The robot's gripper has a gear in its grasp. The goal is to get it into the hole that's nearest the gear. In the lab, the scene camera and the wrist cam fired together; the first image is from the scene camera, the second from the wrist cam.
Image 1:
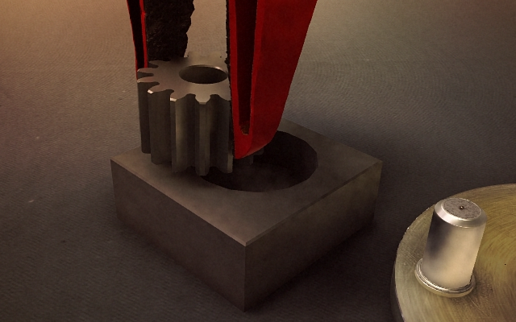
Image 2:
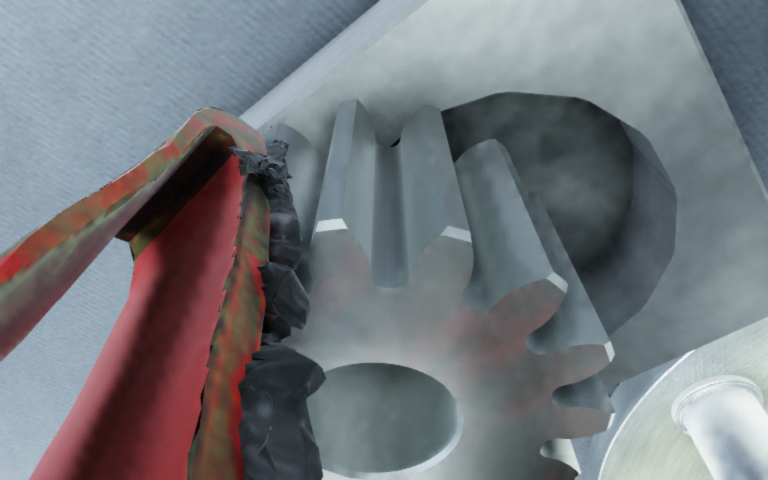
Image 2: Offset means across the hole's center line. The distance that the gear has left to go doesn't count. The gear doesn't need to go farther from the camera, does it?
Yes, it does.

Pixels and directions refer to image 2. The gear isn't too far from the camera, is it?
No, it isn't.

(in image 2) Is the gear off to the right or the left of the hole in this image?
The left
